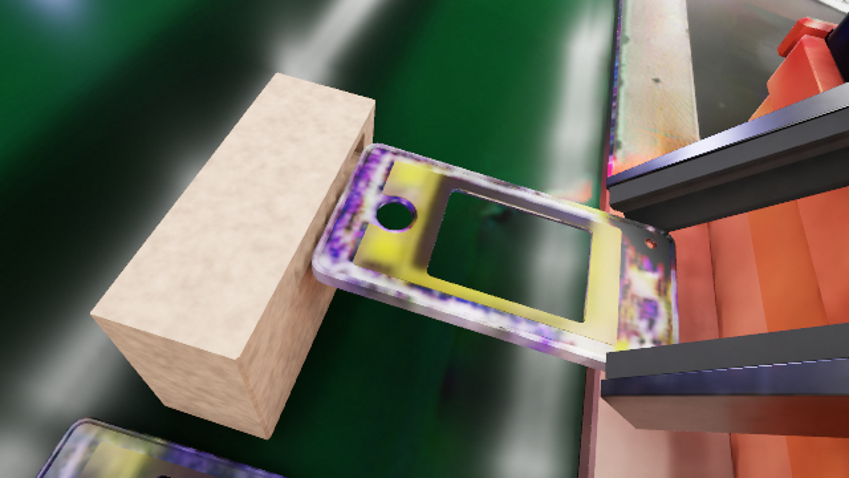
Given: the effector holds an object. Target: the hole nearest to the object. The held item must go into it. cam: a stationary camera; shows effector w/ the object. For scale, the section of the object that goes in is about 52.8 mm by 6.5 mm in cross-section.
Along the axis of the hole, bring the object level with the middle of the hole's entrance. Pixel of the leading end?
[330, 200]

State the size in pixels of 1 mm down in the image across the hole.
3.2

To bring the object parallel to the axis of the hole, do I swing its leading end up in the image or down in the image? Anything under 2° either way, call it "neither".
neither

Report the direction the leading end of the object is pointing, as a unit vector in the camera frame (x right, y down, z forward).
[-0.96, -0.29, 0.03]

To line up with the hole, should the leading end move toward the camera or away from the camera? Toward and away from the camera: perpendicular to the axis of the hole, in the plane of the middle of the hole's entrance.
away

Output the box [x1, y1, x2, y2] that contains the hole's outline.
[293, 130, 364, 289]

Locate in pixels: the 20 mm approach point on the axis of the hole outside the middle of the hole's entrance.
[394, 221]

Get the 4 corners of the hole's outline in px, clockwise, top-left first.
[364, 130], [363, 156], [296, 289], [293, 266]

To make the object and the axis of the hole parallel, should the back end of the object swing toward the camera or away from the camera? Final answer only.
toward

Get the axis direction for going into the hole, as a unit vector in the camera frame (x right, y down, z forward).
[-0.96, -0.28, 0.06]

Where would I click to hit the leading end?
[340, 203]

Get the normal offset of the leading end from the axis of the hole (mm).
4.0 mm
